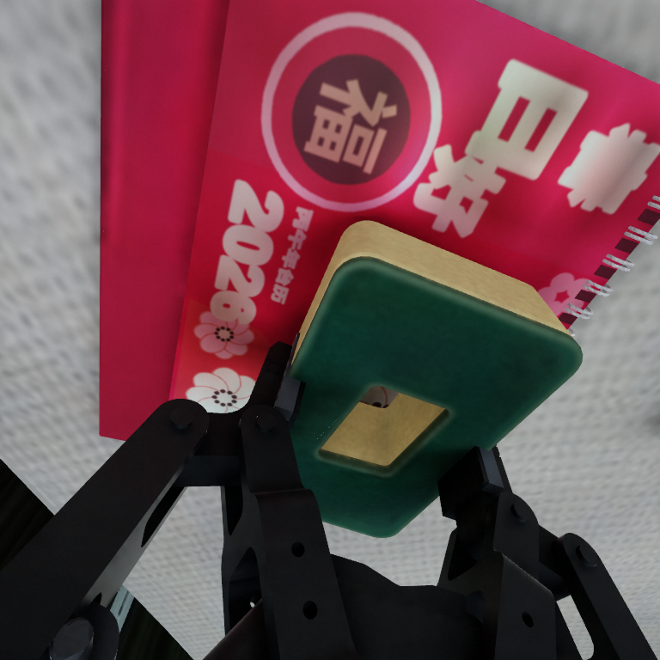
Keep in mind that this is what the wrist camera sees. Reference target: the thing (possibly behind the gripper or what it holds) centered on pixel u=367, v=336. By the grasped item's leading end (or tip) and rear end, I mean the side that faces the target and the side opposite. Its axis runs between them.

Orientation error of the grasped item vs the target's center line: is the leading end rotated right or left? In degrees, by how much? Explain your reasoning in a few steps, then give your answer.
Leading end at [374, 373]
30 mm back along its center line: [374, 433]
If it were straight, that would be at [383, 433]
The difference has a component of 9.0 px left
At about 3.05 px/mm, that's 9.0 / 3.05 = 3.0 mm
Its rear end leans asin(3.0 / 30) = 6° that way, so its leading end points right
Final answer: 6° right

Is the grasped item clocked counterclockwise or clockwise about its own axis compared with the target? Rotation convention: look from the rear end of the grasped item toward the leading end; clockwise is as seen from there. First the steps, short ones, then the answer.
Across its leading end, its midline runs from [294, 342] to [450, 402]
Matched to the target, that would run from [292, 347] to [452, 399]
So it's rolled about 4° clockwise
Final answer: Clockwise

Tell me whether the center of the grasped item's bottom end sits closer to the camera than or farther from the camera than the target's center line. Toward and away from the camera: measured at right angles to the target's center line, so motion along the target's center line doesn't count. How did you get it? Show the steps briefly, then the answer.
Leading end at [374, 373], target at [367, 336]
Gap along the axis ≈ 11.3 mm
Pushed straight on, it lands at [371, 356]
Its miss has a component of 19.9 px farther from the camera
Scale that way ≈ 1.94 px/mm
Offset = 19.9 / 1.94 = 10.3 mm
Final answer: Farther

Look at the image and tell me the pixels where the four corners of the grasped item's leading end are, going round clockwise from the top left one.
[354, 205], [547, 291], [386, 475], [255, 430]

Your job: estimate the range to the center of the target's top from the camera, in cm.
14.9 cm

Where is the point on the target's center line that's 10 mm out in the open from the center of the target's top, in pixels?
[370, 351]

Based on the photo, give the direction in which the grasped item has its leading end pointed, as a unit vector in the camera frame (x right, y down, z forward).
[0.10, -0.56, 0.82]
